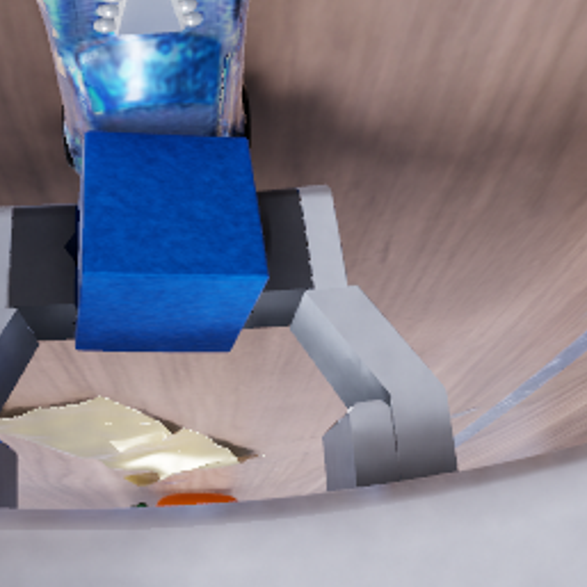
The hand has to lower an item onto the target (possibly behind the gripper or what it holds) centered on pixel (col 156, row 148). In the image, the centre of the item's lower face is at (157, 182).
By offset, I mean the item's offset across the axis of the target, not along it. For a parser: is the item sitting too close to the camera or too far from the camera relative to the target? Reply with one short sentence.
It is too far from the camera.
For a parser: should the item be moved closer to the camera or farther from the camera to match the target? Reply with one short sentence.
It should be moved closer to the camera.
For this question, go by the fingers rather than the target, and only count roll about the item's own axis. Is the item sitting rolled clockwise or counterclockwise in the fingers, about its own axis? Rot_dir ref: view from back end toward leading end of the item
clockwise
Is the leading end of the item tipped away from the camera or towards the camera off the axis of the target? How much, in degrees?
away, 5°
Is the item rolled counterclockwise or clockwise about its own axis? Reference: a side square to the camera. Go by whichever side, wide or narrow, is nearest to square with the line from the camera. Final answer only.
clockwise
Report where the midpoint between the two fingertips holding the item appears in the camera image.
(156, 206)
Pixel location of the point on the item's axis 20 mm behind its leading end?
(163, 290)
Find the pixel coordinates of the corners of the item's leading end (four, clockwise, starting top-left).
(84, 128), (248, 135), (217, 226), (76, 221)
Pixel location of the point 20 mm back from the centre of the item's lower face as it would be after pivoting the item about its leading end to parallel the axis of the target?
(163, 295)
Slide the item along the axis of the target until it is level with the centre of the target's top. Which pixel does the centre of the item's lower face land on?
(156, 171)
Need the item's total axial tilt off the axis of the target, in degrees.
5°
